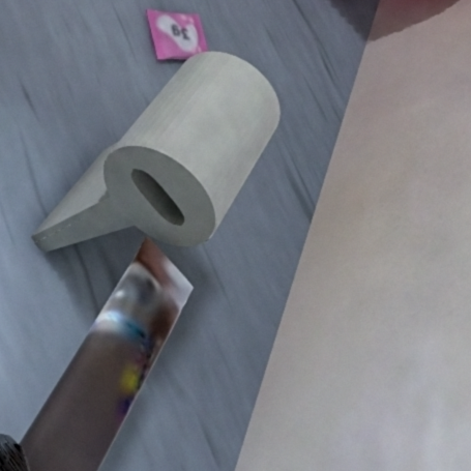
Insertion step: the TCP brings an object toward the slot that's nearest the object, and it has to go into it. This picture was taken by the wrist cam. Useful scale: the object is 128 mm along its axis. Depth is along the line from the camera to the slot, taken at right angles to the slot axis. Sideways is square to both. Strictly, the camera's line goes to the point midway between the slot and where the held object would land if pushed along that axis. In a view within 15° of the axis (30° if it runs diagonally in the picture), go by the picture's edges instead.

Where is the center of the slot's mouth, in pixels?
(157, 197)

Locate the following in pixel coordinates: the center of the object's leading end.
(170, 261)

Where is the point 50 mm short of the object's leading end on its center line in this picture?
(87, 406)

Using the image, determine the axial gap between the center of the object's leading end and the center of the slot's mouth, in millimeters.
3 mm

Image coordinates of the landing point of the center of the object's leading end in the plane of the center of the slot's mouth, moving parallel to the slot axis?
(175, 254)

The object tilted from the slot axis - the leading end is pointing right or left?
Left

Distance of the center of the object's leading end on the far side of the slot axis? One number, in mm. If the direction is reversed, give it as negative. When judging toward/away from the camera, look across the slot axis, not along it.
+18

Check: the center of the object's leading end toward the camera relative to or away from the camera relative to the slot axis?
Away

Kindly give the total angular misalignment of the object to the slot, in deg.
2 degrees
